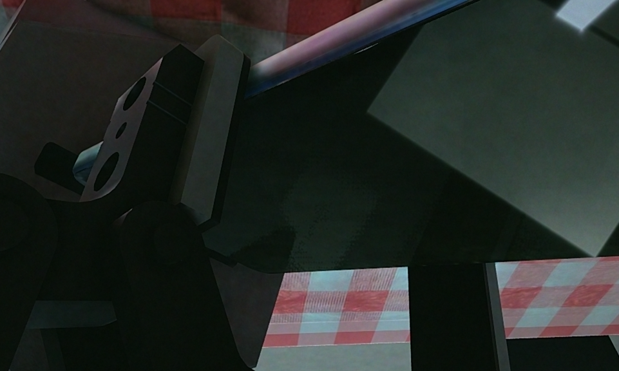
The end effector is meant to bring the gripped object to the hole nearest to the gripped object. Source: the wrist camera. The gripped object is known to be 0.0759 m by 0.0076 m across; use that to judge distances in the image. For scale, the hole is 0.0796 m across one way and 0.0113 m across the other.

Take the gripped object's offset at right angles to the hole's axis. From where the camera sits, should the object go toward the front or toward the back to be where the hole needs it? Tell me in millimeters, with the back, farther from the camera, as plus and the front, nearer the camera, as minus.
-0.6 mm
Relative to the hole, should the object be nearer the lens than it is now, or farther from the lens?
Nearer
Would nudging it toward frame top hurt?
No
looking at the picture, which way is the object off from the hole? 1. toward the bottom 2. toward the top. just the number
1
